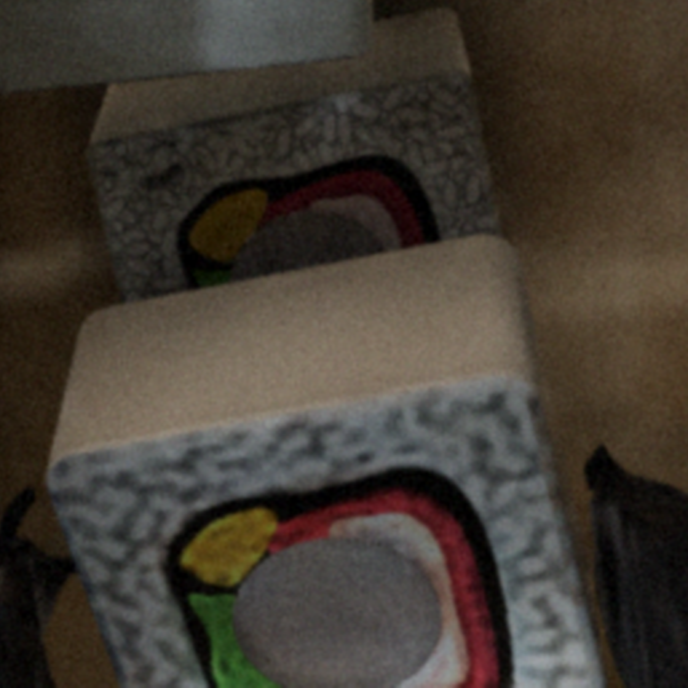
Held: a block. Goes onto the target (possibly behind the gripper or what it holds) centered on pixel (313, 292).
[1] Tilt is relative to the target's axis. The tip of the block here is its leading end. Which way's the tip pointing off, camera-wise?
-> Toward the camera.
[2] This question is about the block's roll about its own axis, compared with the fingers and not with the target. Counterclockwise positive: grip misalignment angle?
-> +10.2°
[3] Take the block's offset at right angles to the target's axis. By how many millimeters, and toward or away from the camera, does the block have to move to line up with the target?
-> 6.5 mm toward the camera.
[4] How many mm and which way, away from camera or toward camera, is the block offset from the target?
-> 6.5 mm away from the camera.
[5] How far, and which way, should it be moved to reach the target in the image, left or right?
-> 2.4 mm left
